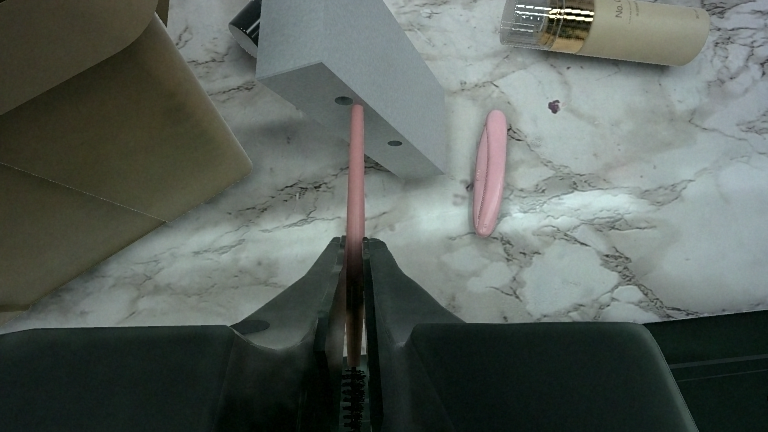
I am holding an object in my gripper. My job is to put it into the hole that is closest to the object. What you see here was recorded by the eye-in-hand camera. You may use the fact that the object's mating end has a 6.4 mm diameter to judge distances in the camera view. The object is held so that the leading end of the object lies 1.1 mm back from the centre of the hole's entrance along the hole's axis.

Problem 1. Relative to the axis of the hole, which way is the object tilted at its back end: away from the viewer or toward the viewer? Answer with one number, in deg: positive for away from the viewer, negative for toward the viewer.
-0.8
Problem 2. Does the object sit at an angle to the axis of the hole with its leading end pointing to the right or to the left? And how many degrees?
0.8° left
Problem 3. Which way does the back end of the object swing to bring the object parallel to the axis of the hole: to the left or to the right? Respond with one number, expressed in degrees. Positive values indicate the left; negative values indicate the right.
0.8
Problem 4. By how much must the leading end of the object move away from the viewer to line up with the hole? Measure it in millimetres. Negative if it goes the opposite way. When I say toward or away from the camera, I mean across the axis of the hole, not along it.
-1.8
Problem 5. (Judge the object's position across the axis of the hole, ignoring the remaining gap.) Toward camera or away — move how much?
1.8 mm toward the camera.
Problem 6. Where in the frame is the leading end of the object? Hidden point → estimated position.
[357, 106]
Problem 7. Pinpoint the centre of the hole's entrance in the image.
[344, 101]
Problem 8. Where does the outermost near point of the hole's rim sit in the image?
[344, 96]
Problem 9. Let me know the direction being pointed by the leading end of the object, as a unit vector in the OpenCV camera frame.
[0.00, -0.97, 0.22]
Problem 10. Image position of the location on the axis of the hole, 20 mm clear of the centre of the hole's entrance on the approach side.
[342, 150]
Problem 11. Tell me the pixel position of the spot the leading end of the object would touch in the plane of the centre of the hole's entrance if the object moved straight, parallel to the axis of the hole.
[357, 103]
